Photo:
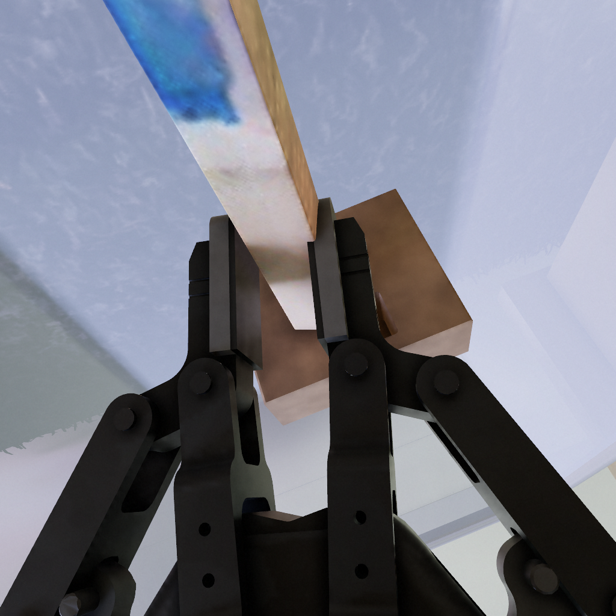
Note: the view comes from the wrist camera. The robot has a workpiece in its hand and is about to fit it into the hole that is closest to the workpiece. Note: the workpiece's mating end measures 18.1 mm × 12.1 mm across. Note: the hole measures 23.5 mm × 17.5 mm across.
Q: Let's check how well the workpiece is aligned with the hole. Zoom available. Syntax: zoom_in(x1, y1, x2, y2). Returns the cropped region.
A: zoom_in(240, 200, 460, 420)
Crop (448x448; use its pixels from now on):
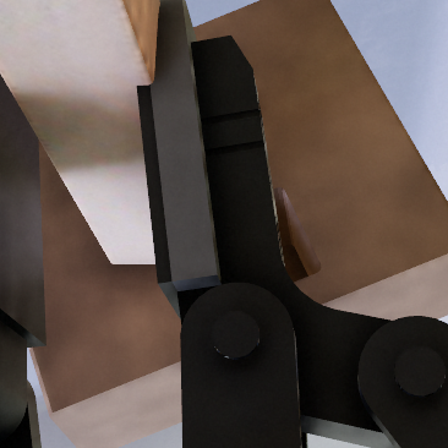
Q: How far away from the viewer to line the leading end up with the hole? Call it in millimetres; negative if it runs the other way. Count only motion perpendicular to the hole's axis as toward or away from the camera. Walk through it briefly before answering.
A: Leading end at [166, 232], hole at [237, 253]
Gap along the axis ≈ 3.4 mm
Pushed straight in, it lands at [169, 241]
Its miss has a component of 32.2 px away from the viewer
Scale that way ≈ 5.25 px/mm
Offset = 32.2 / 5.25 = 6.1 mm
Final answer: -6.1
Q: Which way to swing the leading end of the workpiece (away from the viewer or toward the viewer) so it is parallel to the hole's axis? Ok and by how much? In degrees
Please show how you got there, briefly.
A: If it were straight, the workpiece would be seen about 29° from end-on
It's seen about 26° from end-on
Its tail end leans 29 - 26 = 3° toward the viewer, so its leading end points away from the viewer
Final answer: toward, 3 degrees
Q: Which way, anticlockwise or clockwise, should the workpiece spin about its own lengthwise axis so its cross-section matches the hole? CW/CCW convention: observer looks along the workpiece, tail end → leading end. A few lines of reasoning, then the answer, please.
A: Across its leading end, its midline runs from [114, 233] to [219, 232]
Matched to the hole, that would run from [116, 253] to [216, 212]
So it's rolled about 24° clockwise
Final answer: anticlockwise
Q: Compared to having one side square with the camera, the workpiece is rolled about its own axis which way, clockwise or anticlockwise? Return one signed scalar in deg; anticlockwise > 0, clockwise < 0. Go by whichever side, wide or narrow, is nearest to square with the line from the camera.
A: -25
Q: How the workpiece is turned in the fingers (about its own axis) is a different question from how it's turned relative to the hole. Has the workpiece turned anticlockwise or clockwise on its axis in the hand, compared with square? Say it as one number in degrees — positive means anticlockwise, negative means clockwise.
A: -8
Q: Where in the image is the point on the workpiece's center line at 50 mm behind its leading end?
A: [98, 69]
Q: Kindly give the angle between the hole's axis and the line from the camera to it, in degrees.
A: 27 degrees
